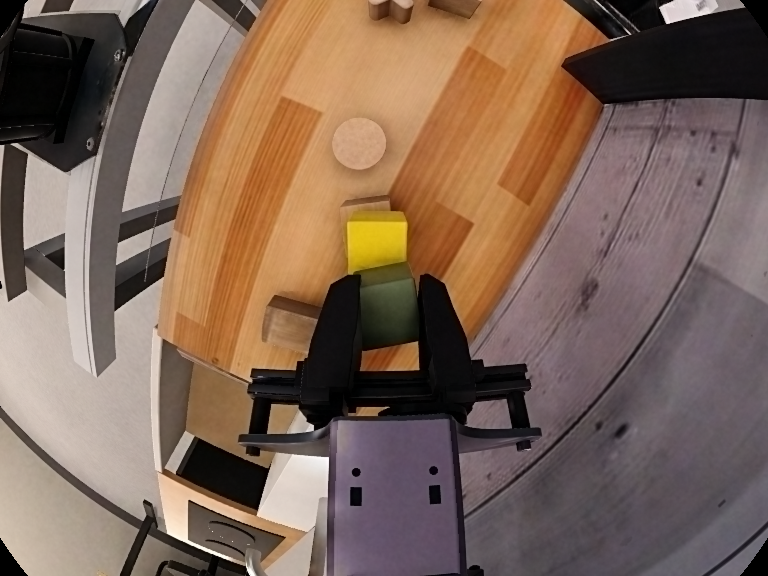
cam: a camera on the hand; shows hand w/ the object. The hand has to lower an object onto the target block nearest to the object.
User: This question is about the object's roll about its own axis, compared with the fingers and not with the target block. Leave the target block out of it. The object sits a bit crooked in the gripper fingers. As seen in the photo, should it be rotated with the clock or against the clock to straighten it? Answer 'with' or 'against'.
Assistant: with
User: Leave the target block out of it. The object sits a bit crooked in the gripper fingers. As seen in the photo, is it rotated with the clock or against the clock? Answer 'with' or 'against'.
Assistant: against
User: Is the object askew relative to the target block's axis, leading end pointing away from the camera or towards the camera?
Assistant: Away
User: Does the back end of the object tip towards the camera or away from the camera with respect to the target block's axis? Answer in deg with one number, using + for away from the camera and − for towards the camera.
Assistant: -4
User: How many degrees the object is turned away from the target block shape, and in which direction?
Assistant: 11° counterclockwise
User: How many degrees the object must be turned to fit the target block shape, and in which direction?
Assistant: 11° clockwise
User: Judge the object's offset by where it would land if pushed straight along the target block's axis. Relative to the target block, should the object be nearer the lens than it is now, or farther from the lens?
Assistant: Nearer
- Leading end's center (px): (385, 293)
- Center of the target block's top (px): (377, 251)
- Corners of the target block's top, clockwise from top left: (346, 221), (408, 221), (406, 279), (348, 279)
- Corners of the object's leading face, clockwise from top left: (352, 270), (408, 260), (417, 315), (364, 324)
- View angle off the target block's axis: 16°
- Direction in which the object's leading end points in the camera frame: [-0.01, -0.33, 0.94]
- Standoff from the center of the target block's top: 0.0036 m
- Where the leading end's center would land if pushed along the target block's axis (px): (385, 290)
